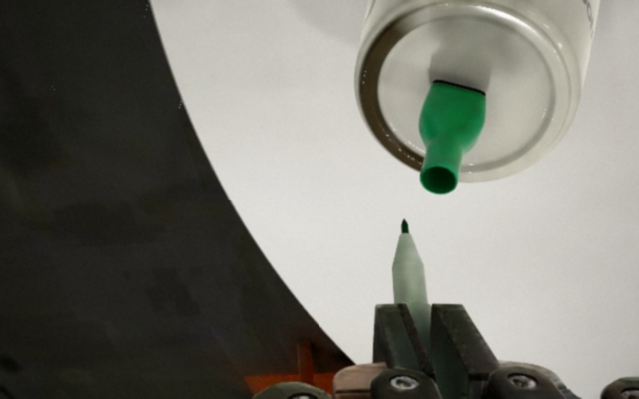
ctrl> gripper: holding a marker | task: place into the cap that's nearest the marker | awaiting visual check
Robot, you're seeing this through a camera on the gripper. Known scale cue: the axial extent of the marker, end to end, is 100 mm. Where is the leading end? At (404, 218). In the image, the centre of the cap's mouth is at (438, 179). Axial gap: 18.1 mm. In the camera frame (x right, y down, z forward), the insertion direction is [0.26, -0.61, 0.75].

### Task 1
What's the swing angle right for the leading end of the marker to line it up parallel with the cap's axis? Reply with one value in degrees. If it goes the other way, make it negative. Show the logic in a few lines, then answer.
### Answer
Leading end at (404, 218)
20 mm back along its center line: (410, 289)
If it were straight, that would be at (390, 269)
The difference has a component of 23.6 px right
At about 4.06 px/mm, that's 23.6 / 4.06 = 5.8 mm
Its back end leans asin(5.8 / 20) = 17° that way, so its leading end points left
Final answer: 17
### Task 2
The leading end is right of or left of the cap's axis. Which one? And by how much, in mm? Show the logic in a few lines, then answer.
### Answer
Leading end at (404, 218), cap at (438, 179)
Gap along the axis ≈ 18.1 mm
Pushed straight in, it lands at (414, 177)
Its miss has a component of 23.8 px left
Scale that way ≈ 3.56 px/mm
Offset = 23.8 / 3.56 = 6.7 mm
Final answer: left, 6.7 mm
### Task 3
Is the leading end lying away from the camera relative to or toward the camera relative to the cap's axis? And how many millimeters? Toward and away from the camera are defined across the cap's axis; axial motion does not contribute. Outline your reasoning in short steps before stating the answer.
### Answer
Leading end at (404, 218), cap at (438, 179)
Gap along the axis ≈ 18.1 mm
Pushed straight in, it lands at (414, 177)
Its miss has a component of 3.6 px away from the camera
Scale that way ≈ 2.81 px/mm
Offset = 3.6 / 2.81 = 1.3 mm
Final answer: away, 1.3 mm
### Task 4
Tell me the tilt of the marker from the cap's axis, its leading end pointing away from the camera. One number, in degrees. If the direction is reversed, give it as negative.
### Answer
-24
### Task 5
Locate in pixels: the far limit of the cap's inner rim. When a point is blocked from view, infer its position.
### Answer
(435, 192)
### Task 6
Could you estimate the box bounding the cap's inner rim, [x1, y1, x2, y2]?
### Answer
[422, 166, 455, 192]
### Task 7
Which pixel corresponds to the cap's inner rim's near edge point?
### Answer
(442, 166)
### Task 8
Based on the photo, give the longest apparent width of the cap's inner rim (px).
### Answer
34 px
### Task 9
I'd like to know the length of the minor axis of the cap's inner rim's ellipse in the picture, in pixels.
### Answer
26 px
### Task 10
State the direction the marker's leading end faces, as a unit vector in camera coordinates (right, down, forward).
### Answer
[-0.02, -0.89, 0.45]
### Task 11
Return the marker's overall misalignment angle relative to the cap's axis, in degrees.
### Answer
29°
